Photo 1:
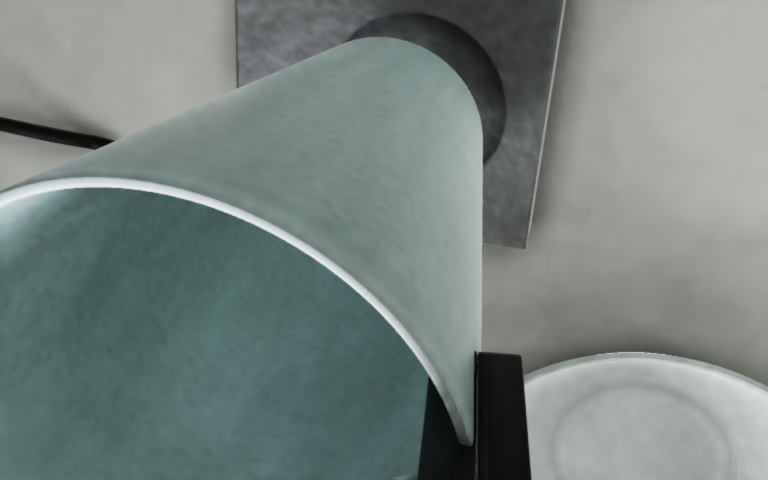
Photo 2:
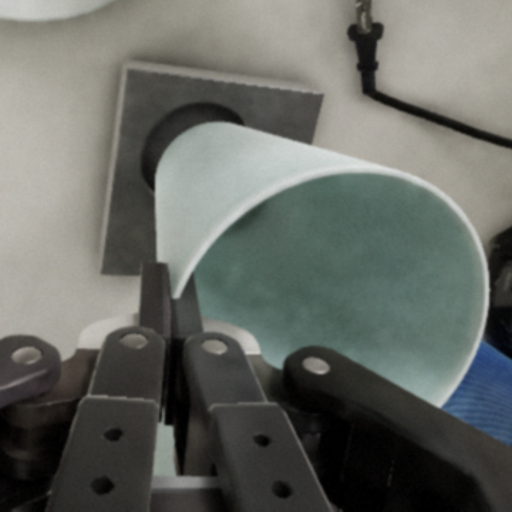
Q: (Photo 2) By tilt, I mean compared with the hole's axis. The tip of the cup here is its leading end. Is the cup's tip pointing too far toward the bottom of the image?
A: Yes
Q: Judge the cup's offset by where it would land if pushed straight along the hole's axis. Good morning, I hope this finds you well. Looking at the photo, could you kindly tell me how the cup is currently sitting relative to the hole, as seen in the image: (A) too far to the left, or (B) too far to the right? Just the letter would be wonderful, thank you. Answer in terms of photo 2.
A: B
